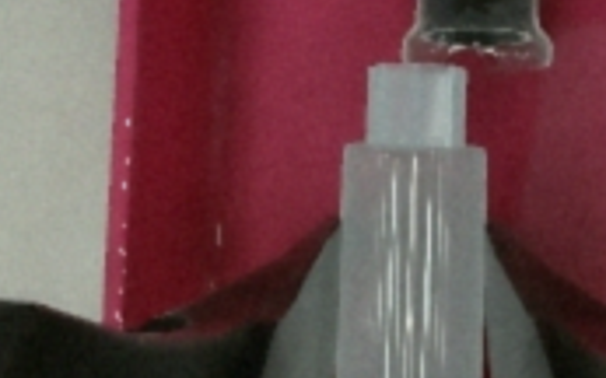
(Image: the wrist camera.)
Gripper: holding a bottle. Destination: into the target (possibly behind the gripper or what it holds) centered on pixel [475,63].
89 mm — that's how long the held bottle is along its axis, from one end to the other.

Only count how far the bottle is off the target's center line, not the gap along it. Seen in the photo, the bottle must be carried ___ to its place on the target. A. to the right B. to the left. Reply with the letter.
A

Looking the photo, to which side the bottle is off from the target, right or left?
Left
